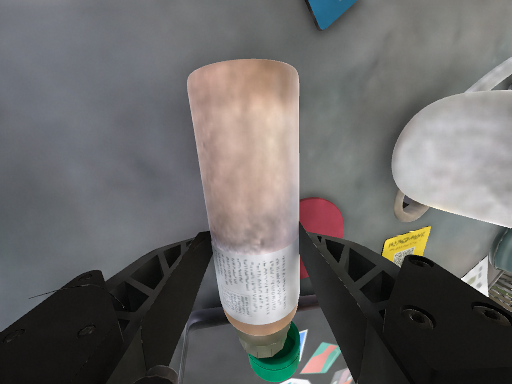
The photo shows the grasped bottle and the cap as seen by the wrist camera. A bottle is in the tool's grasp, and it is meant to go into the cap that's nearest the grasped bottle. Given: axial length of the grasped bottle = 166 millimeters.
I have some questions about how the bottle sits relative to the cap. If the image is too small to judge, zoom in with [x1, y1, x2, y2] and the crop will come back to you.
[120, 114, 390, 384]
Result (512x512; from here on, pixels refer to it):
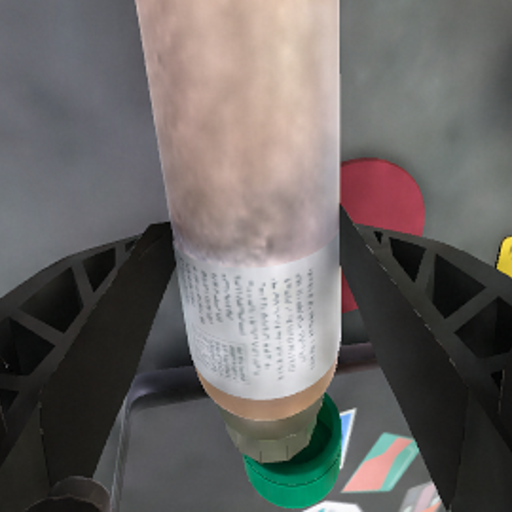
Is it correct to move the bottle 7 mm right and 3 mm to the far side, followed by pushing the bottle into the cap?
Not yet. Tilt the bottle's tail end 4 degrees to the far side, pivoting on its leading end. Then make that move, and push it straight in.
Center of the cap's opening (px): [289, 419]
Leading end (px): [270, 413]
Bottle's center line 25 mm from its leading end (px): [266, 362]
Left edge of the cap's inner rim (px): [246, 422]
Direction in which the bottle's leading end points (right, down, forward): [0.07, 0.95, 0.29]
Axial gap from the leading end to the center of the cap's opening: 7 mm
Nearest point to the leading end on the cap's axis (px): [288, 406]
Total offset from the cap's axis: 8 mm
